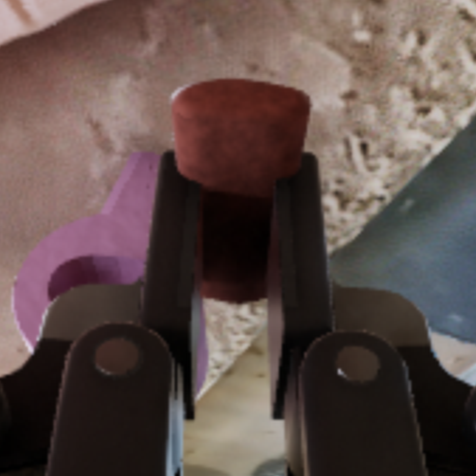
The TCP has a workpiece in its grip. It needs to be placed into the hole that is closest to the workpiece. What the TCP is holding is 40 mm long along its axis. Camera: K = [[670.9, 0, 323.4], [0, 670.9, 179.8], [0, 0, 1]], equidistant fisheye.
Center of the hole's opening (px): (105, 286)
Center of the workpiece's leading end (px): (234, 281)
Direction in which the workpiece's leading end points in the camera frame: [-0.12, 0.75, 0.65]
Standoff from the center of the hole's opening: 9.1 mm
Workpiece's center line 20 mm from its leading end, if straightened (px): (233, 208)
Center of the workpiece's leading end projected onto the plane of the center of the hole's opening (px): (234, 308)

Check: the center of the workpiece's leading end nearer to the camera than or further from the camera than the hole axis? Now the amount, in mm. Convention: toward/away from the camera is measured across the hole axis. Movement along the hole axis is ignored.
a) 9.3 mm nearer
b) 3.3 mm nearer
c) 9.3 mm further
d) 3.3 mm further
a

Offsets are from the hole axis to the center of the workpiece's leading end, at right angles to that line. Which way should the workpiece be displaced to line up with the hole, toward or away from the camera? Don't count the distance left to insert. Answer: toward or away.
away

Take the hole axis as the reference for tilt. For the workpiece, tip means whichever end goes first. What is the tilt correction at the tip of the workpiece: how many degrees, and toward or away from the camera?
5° away from the camera

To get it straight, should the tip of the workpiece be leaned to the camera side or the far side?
Lean it 5° to the far side.
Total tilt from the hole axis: 5°
